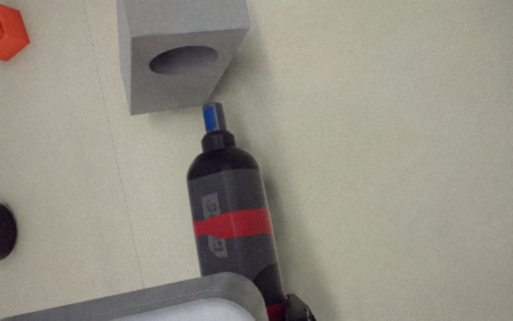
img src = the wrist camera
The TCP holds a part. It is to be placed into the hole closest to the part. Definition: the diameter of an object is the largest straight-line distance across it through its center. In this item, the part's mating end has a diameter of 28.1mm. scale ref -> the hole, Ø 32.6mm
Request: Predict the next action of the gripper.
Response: Tilt the part's back end 3 degrees right and 6 degrees away from the camera, pivoting on its leading end. Shift the part 8.1 mm left and 9.9 mm toward the camera. Then push it straight in.
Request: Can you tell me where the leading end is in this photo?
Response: (212, 106)
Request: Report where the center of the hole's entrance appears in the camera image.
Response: (184, 61)
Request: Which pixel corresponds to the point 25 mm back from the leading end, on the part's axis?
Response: (220, 155)
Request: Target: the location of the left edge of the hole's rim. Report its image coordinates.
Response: (149, 68)
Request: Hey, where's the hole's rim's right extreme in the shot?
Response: (218, 54)
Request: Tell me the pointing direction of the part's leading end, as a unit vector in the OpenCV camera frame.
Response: [-0.18, -0.96, 0.21]
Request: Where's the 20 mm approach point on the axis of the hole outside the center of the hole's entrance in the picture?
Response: (193, 102)
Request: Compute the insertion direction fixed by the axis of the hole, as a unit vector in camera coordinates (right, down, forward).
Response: [-0.23, -0.97, 0.10]
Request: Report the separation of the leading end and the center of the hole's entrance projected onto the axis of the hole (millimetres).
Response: 21.0 mm
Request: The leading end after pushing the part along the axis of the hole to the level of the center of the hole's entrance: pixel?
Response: (202, 65)
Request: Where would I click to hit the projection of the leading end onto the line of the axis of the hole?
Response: (194, 104)
